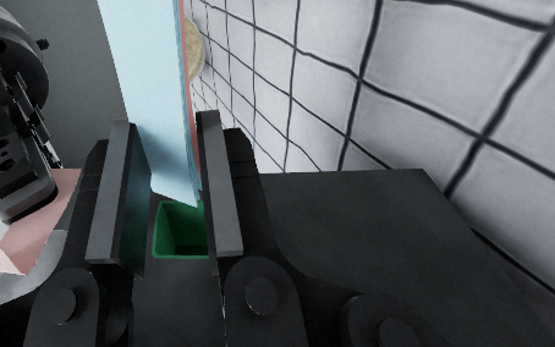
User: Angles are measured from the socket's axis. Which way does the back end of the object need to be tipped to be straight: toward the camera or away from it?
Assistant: The back end needs to be tipped away from the camera.
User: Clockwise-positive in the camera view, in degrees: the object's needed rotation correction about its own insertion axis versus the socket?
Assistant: -20°
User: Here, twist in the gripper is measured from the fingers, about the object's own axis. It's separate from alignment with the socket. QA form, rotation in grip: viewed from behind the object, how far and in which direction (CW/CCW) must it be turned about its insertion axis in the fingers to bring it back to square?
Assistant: 25° CCW
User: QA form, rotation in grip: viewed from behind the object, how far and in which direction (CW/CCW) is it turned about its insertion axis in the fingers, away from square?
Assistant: 25° CW
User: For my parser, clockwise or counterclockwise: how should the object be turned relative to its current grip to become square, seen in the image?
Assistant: counterclockwise
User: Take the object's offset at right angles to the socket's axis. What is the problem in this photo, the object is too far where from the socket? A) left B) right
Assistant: B
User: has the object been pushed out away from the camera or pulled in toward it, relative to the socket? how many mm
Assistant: pushed out away from the camera, 6.9 mm
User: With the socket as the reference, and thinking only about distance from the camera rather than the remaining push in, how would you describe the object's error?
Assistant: Further from the camera than the target
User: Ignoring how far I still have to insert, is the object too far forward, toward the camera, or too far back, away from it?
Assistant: It's too far back.
